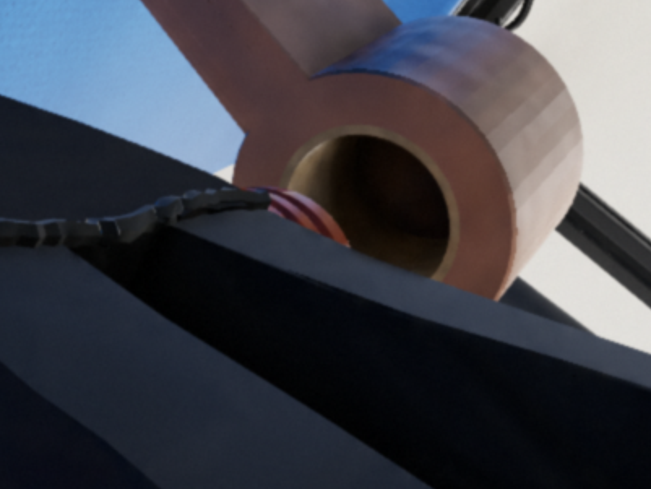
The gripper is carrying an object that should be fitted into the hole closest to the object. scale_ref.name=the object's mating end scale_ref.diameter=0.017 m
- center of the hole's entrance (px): (365, 218)
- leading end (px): (273, 285)
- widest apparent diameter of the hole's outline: 175 px
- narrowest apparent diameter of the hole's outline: 154 px
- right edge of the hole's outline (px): (449, 232)
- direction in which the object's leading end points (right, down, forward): [0.52, -0.05, 0.85]
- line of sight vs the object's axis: 29°
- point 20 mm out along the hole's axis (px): (290, 283)
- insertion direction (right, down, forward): [0.46, -0.30, 0.84]
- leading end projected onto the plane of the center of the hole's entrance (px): (402, 176)

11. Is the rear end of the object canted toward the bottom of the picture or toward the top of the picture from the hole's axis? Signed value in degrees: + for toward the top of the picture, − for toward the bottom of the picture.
14

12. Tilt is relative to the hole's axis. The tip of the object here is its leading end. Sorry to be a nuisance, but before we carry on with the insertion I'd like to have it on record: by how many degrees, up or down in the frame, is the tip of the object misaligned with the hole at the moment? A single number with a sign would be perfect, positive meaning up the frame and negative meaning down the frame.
-14°

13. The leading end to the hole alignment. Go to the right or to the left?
left

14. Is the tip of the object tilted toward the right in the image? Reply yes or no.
yes

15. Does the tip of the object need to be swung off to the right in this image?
No.

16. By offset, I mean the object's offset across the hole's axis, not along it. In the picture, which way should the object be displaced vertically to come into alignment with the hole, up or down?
Down
